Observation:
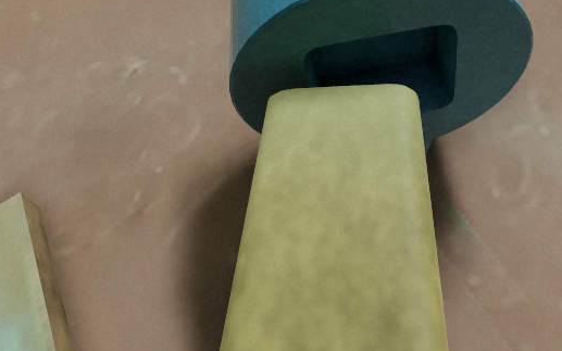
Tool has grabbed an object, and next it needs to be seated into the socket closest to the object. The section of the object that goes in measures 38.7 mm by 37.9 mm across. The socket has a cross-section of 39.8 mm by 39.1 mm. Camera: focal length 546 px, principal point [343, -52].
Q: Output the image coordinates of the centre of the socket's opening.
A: [384, 80]
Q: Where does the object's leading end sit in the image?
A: [349, 124]
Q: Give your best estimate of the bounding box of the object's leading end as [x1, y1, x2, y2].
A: [267, 78, 420, 162]
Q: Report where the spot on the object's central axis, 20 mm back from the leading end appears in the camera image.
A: [347, 200]
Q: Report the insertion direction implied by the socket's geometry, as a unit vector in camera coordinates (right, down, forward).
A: [-0.14, -0.67, 0.73]
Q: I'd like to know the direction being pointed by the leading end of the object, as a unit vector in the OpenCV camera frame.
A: [0.03, -0.65, 0.76]
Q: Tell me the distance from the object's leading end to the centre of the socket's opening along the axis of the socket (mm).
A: 8 mm
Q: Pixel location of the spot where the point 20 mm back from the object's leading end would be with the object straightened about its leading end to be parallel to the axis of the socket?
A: [361, 201]
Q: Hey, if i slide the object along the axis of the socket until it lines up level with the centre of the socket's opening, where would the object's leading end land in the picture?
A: [345, 98]
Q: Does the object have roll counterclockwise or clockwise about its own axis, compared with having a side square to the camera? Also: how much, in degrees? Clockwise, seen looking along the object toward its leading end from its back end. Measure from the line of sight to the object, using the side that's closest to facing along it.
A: counterclockwise, 8 degrees
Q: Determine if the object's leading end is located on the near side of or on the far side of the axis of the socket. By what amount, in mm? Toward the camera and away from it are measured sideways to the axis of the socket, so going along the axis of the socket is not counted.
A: far side, 4 mm
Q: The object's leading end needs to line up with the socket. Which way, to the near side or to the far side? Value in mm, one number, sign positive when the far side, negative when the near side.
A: -4
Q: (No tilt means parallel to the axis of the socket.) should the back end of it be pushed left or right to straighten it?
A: right
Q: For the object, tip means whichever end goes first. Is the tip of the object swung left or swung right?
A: It's swung right.
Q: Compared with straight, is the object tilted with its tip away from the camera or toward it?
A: It's tilted with its tip away from the camera.
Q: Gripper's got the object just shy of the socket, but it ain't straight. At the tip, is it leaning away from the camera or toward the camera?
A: Away
